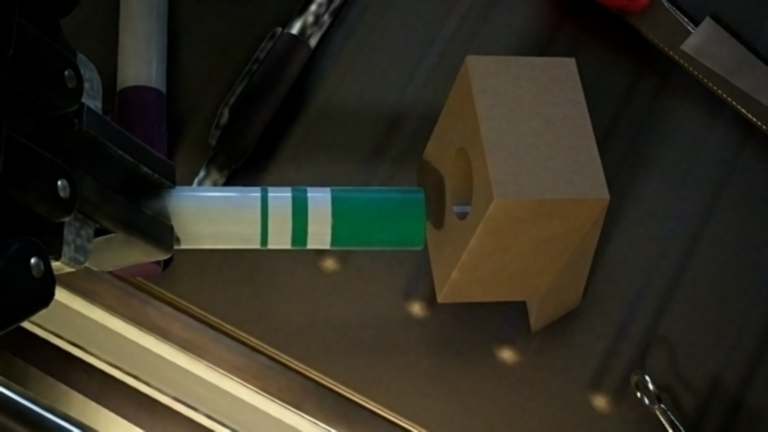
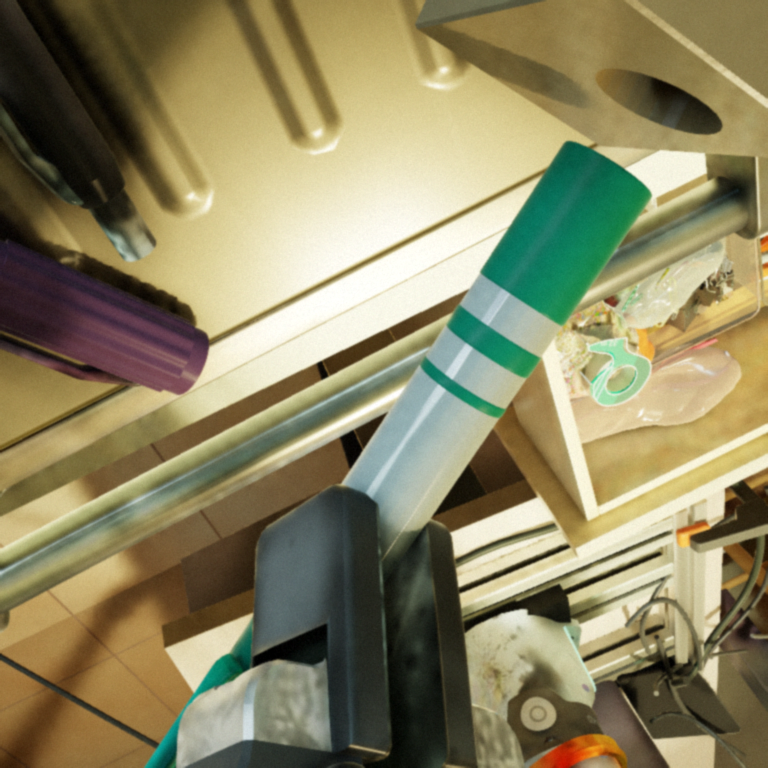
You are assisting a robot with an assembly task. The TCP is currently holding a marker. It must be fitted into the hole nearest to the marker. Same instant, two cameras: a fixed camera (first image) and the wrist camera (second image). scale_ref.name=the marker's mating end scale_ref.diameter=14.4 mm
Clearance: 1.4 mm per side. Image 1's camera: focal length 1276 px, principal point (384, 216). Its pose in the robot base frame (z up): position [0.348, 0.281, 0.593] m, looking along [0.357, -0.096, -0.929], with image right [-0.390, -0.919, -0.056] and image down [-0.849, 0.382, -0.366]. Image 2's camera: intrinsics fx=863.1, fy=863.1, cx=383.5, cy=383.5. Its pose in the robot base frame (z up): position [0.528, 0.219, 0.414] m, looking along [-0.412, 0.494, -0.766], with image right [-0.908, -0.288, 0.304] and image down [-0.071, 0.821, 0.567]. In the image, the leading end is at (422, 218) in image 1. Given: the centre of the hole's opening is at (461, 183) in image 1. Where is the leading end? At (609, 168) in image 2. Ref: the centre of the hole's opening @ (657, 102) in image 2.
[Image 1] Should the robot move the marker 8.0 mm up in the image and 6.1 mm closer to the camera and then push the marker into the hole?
Not yet. Tilt the marker's rear end 8° closer to the camera, pivoting on its leading end. Then make that move, and slide it straight in.
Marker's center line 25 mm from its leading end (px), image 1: (315, 218)
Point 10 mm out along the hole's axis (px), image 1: (419, 183)
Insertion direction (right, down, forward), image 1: [0.97, -0.01, 0.25]
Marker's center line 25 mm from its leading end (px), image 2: (508, 317)
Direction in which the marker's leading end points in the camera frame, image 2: [0.54, -0.82, -0.19]
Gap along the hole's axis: 7.8 mm
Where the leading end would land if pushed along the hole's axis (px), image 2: (635, 116)
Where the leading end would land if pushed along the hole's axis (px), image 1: (453, 218)
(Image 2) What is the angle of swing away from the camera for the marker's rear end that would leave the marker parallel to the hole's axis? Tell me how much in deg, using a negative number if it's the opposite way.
-3
